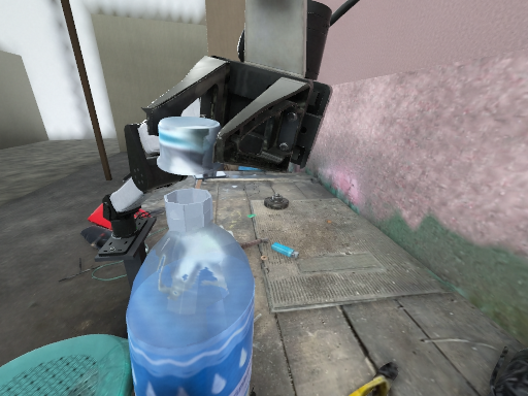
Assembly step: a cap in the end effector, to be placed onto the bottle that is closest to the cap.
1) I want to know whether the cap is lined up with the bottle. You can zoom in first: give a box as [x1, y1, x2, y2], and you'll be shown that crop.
[130, 70, 280, 220]
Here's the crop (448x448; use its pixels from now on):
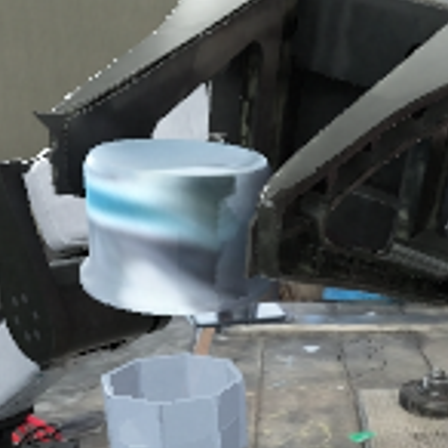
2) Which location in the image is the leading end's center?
(180, 276)
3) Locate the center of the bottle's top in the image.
(172, 375)
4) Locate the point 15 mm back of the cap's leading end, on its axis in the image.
(174, 192)
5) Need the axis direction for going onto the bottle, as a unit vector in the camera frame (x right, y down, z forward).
[-0.04, 0.92, 0.39]
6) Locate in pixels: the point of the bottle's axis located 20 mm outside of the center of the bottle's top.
(162, 279)
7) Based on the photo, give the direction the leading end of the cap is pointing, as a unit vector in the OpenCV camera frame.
[-0.10, 0.87, 0.49]
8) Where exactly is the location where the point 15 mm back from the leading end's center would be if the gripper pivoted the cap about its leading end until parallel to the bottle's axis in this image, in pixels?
(172, 190)
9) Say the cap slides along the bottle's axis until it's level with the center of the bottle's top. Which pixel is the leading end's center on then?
(191, 390)
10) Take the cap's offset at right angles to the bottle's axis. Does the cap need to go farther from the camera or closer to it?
Farther from the camera, by 9.1 mm.
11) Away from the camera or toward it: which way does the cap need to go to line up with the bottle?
away
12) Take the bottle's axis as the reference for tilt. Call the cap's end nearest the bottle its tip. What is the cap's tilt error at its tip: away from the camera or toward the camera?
The tip is off by 7.7° away from the camera.
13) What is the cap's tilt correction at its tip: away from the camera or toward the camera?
The tip needs 7.7° toward the camera.
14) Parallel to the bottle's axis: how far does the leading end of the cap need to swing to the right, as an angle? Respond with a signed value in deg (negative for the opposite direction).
1.1
